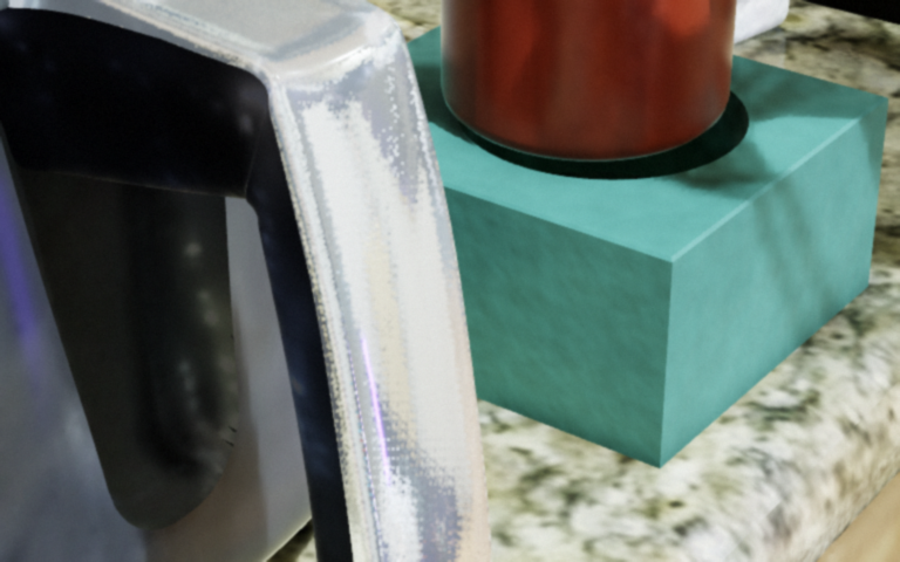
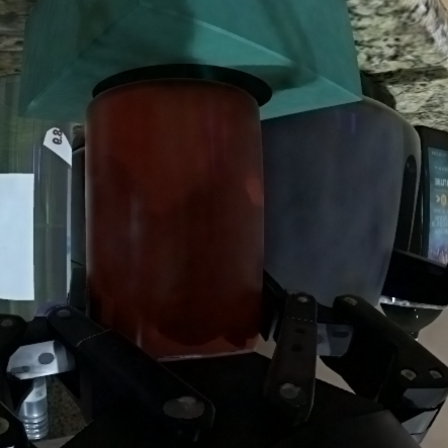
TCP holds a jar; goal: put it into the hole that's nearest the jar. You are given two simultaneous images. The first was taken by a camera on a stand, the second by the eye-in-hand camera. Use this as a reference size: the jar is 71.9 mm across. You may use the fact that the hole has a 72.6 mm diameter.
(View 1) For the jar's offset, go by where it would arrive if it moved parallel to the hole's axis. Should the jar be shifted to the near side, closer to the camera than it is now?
Yes

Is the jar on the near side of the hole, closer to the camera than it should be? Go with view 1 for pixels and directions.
No

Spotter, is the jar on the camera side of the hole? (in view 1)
No

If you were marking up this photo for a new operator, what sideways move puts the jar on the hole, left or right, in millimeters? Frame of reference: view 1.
Right, 4.6 mm

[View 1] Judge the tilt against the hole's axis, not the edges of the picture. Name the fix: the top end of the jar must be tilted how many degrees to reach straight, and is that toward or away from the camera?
2 degrees away from the camera

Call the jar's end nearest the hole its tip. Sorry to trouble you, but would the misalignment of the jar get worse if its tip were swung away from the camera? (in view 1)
Yes

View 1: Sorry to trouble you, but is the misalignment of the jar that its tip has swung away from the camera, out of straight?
Yes
